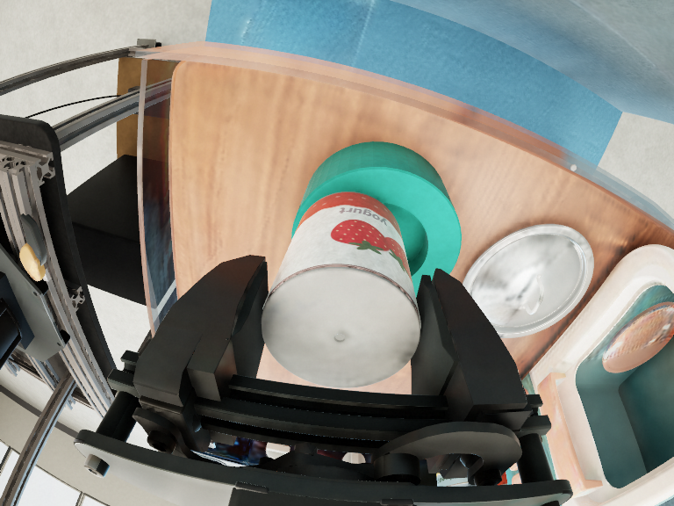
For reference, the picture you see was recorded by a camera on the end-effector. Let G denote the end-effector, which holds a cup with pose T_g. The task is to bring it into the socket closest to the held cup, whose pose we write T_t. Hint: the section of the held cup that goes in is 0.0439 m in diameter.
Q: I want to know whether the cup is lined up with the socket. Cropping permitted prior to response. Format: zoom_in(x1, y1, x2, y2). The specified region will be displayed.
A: zoom_in(200, 110, 560, 470)
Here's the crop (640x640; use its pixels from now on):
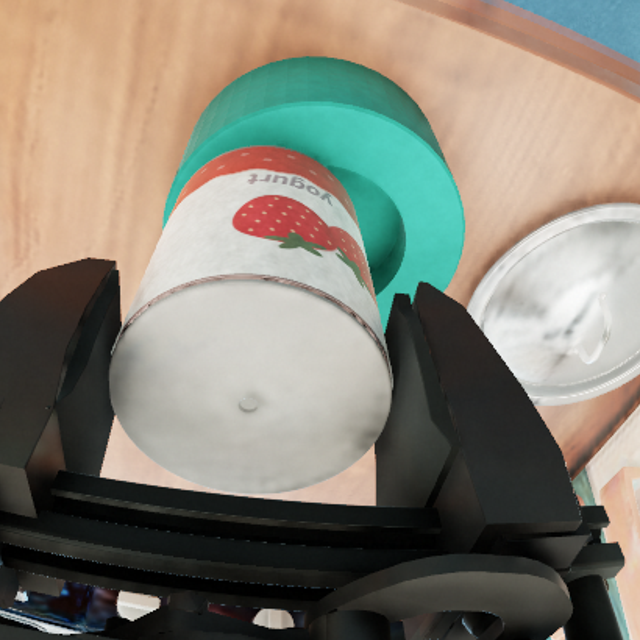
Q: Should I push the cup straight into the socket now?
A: Not yet. Tilt the cup's back end 8 degrees away from the viewer, pivoting on its leading end. Shift the cup 12.2 mm to the right and 7.8 mm away from the viewer. Then slide it straight in.
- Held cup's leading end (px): [264, 231]
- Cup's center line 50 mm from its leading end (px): [252, 364]
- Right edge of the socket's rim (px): [405, 251]
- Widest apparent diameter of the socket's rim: 183 px
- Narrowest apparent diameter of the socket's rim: 151 px
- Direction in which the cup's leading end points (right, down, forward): [0.07, -0.47, 0.88]
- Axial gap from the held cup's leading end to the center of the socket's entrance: 5.7 mm
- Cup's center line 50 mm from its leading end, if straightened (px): [247, 392]
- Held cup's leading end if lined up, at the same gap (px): [314, 260]
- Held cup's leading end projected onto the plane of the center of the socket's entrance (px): [266, 218]
